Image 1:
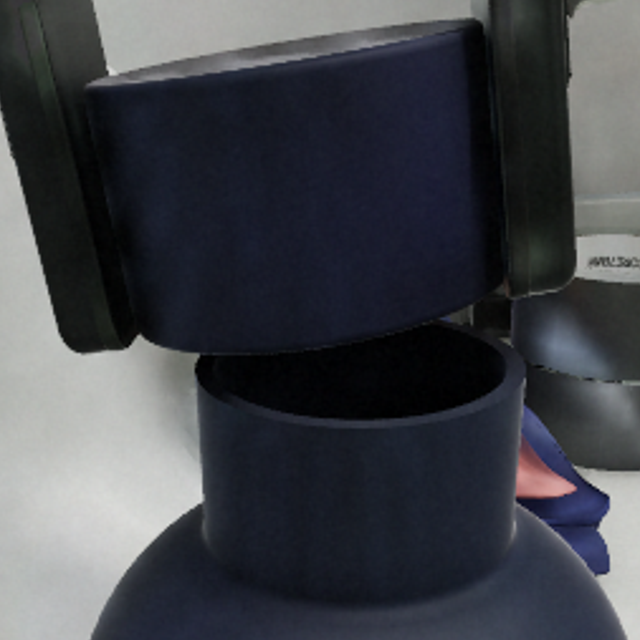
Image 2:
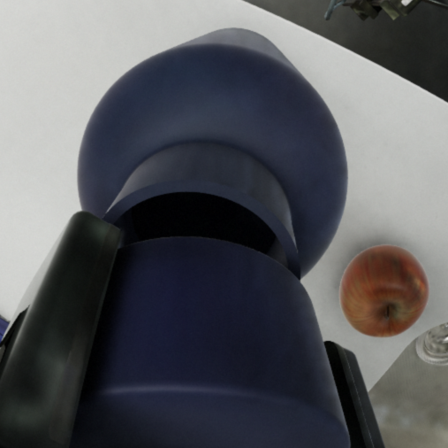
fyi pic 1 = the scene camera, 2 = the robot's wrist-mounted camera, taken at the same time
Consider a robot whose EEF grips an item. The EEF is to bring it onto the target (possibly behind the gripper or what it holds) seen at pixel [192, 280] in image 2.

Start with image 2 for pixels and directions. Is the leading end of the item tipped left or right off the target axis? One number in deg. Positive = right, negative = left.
-7
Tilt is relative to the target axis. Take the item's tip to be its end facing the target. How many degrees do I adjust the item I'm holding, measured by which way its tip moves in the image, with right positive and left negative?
7°
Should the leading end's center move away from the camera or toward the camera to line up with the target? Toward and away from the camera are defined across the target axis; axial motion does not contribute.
toward
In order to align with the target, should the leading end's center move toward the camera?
yes
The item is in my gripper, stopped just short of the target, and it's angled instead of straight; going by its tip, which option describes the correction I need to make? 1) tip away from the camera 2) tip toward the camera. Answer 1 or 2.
1
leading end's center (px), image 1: [321, 297]
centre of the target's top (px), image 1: [359, 362]
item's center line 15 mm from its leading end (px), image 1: [300, 161]
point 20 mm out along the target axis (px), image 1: [361, 177]
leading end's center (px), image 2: [188, 334]
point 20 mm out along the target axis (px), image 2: [175, 362]
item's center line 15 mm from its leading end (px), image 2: [186, 408]
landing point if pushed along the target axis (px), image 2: [191, 315]
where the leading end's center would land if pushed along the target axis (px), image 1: [322, 343]
